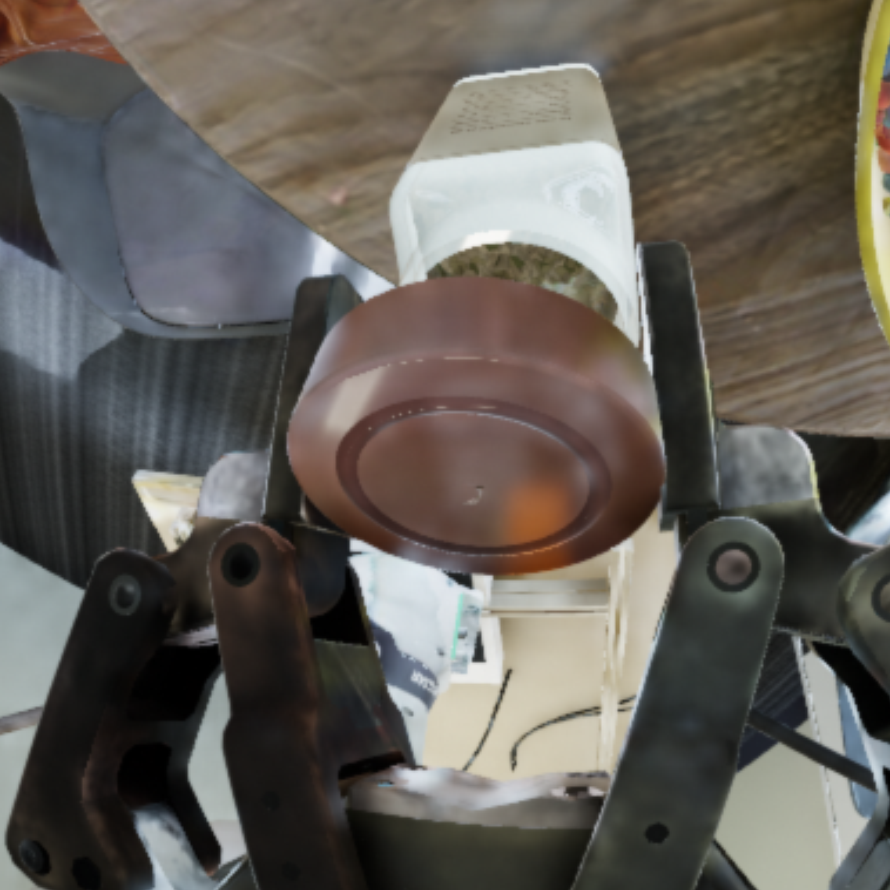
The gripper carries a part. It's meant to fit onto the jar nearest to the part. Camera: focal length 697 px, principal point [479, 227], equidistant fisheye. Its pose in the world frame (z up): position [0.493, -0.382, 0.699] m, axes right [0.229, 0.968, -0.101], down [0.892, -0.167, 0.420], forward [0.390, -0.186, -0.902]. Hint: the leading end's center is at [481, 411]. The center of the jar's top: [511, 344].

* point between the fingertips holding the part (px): [498, 279]
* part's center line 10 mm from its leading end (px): [473, 473]
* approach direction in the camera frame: [0.10, -0.42, 0.90]
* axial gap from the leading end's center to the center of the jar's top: 18.9 mm
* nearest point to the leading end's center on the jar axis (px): [502, 425]
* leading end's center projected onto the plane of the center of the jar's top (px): [494, 331]

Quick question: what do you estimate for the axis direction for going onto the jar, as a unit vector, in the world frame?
[0.00, 0.00, -1.00]

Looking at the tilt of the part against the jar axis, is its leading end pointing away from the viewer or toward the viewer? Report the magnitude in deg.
toward, 8°

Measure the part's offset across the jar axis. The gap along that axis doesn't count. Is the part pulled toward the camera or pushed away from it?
pulled

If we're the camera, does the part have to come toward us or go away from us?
away from us

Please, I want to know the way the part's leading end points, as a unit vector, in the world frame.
[-0.14, 0.04, -0.99]

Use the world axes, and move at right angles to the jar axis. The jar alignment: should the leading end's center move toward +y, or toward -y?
+y

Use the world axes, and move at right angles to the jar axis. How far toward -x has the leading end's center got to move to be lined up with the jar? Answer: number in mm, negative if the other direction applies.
-2.8
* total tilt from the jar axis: 8°
